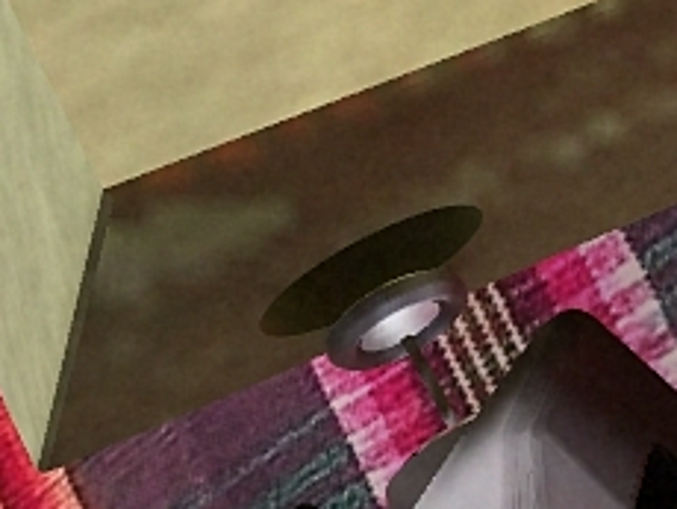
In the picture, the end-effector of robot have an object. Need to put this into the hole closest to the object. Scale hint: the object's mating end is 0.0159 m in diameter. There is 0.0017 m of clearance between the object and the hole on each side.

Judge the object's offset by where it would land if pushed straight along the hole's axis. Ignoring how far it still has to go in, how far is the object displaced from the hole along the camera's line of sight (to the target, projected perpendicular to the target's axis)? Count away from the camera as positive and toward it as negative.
+8.1 mm
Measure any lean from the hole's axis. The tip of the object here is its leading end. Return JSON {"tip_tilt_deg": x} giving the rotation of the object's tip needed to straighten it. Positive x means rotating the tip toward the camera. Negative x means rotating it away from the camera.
{"tip_tilt_deg": 6}
